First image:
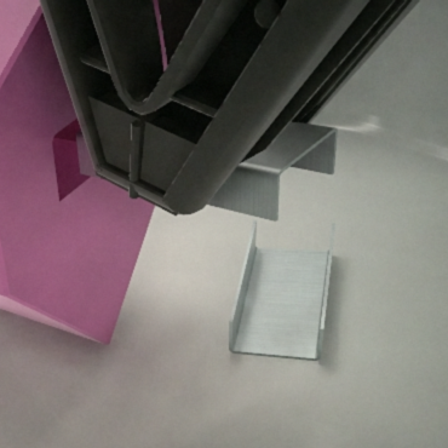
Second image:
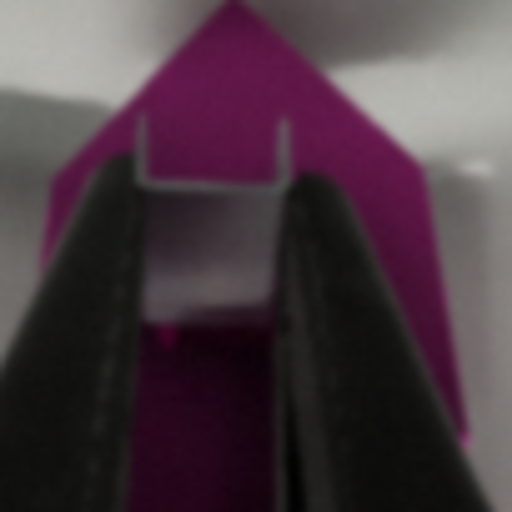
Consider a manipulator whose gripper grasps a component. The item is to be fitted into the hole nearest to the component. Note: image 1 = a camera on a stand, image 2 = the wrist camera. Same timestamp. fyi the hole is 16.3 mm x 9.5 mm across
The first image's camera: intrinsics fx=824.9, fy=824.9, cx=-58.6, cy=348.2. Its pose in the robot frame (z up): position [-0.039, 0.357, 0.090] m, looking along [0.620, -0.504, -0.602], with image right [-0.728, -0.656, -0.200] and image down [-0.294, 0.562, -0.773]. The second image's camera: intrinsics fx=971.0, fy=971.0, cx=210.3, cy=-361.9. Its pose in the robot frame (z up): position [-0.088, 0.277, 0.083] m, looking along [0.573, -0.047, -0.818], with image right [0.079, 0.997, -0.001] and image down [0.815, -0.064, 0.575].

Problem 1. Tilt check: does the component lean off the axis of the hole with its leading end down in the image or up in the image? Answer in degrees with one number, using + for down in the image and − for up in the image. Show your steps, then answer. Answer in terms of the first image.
Leading end at [108, 133]
20 mm back along its center line: [238, 159]
If it were straight, that would be at [246, 155]
The difference has a component of 5.3 px down in the image
At about 8.49 px/mm, that's 5.3 / 8.49 = 0.6 mm
Its tail end leans asin(0.6 / 20) = 2° that way, so its leading end points up in the image
So: -2
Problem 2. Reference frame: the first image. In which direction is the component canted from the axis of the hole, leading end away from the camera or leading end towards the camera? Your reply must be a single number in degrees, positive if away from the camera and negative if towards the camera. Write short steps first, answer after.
If it were straight, the component would be seen about 59° from end-on
It's seen about 53° from end-on
Its tail end leans 59 - 53 = 6° towards the camera, so its leading end points away from the camera
So: 6
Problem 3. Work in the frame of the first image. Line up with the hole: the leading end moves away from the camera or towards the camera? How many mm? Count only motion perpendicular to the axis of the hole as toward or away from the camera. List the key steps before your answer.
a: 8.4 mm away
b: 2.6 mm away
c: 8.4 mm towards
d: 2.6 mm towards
The first image: leading end at [108, 133], hole at [90, 143]
The second image: leading end at [207, 290], hole at [237, 291]
Let g be the gap along the axis, d the offset away from the first image's camera, and s the offset downward in the first image
s ≈ -1.7 mm
In the first image it looks 2.2 mm out along the axis: 0.84 g + 0.54 d = 2.2
In the second image it looks -3.1 mm across the axis (right is positive): -0.79 d + 0.62 s = -3.1
Solving: g = 1.0 mm, d = 2.6 mm
So: d
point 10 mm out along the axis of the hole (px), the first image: [154, 154]
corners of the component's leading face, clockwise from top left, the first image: [75, 131], [135, 94], [138, 135], [80, 173]
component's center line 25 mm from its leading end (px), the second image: [211, 173]
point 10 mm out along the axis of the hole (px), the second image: [231, 247]
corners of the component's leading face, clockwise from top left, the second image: [146, 255], [269, 258], [271, 326], [142, 322]
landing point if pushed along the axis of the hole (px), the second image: [208, 294]
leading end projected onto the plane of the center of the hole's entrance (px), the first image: [102, 133]
